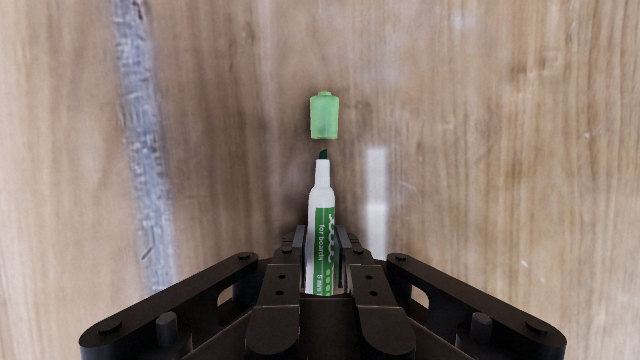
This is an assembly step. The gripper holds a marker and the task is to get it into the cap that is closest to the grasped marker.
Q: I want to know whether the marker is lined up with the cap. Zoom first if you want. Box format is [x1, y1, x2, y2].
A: [260, 110, 360, 210]
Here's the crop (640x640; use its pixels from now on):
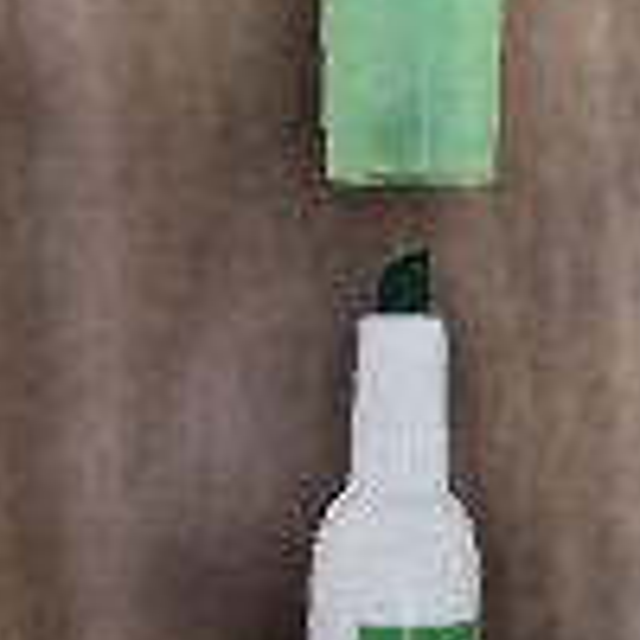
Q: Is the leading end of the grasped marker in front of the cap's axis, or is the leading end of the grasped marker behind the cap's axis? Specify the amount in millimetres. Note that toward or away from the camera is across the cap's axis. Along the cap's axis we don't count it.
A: Can't tell exactly from this view: probably between 24 mm in front and 6 mm behind. A closer look or another angle would help.
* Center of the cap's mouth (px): (410, 179)
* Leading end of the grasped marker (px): (412, 247)
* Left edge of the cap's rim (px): (358, 178)
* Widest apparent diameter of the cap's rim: 102 px
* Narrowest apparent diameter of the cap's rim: 8 px
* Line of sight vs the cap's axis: 85°
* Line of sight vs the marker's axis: 87°
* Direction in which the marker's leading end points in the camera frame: [0.03, -1.00, -0.08]
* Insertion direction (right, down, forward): [0.01, -1.00, -0.09]
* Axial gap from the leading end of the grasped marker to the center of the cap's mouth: 6 mm
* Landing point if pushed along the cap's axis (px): (413, 181)
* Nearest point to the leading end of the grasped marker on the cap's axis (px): (408, 246)
